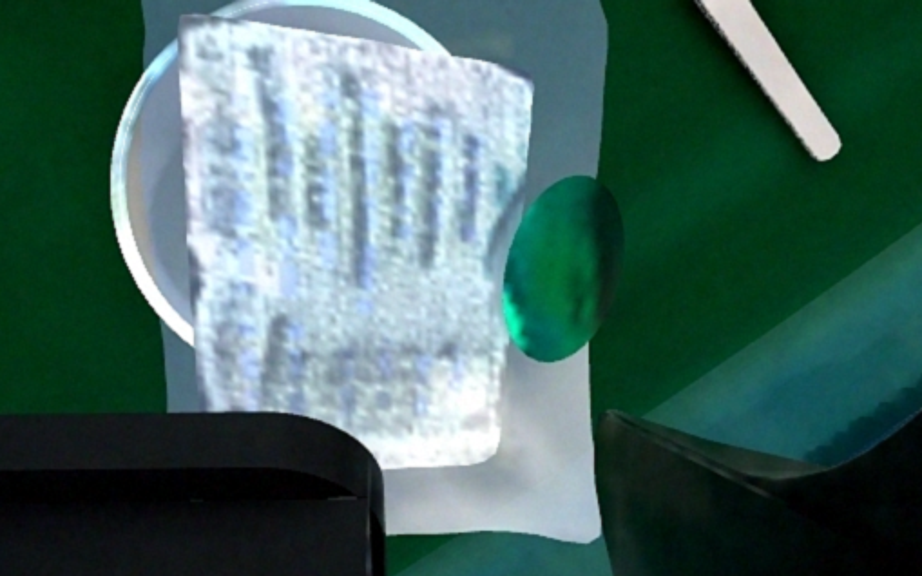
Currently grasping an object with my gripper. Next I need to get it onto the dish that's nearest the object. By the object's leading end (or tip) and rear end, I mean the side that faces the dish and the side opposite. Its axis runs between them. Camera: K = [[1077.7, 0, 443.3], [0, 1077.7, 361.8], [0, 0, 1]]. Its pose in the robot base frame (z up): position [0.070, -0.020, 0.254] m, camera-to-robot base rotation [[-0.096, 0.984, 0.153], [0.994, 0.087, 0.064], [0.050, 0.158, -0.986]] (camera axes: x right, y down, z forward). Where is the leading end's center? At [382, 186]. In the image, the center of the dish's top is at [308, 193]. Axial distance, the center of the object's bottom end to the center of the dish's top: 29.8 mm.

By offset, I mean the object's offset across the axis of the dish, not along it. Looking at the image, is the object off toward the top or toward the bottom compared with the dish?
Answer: It's off toward the top of the image.

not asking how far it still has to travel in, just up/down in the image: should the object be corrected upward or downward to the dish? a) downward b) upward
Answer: a

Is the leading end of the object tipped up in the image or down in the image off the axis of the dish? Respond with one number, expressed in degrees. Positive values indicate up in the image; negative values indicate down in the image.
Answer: -7.8

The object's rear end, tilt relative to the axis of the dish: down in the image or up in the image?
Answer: up

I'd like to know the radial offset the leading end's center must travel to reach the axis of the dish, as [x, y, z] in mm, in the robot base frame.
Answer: [2.4, -13.6, 0.0]

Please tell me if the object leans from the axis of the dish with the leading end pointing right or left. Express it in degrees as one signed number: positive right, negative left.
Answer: +0.6

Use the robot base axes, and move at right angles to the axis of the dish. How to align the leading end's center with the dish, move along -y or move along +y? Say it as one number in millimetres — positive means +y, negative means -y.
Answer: -14

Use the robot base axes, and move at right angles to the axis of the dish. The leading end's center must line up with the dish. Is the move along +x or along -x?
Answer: +x

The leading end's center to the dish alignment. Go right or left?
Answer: left

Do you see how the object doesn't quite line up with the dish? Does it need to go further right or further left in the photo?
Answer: It needs to go further left.

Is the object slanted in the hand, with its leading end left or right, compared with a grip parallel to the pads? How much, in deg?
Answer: left, 0.3 deg

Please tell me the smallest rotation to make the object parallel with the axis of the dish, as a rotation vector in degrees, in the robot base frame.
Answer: [-1, 8, 0]
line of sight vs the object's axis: 8.0 deg
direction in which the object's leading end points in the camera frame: [-0.04, -0.02, 1.00]
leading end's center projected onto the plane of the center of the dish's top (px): [383, 186]
